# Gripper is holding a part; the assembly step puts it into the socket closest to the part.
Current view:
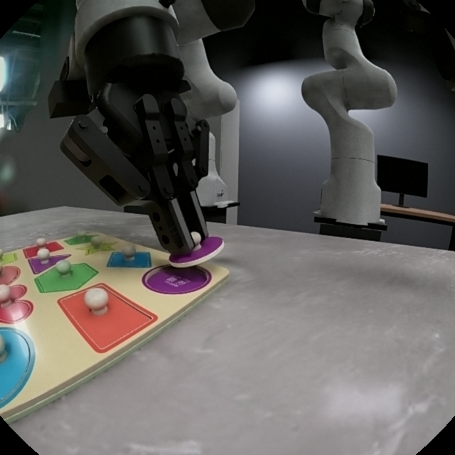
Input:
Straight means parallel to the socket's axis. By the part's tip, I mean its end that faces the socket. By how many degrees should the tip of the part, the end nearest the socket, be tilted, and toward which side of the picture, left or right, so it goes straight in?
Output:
18° to the left
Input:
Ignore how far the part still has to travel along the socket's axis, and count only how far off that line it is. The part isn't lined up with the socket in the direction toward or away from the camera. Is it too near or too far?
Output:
Too far
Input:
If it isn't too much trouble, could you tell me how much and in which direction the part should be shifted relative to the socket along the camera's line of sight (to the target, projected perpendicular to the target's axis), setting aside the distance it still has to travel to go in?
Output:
12.9 mm toward the camera
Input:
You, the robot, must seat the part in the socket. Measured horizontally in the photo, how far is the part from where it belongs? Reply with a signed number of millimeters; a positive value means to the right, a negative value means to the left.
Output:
+15.4 mm
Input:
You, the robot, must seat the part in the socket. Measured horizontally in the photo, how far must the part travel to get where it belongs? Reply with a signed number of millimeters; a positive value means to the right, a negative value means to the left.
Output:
-15.4 mm
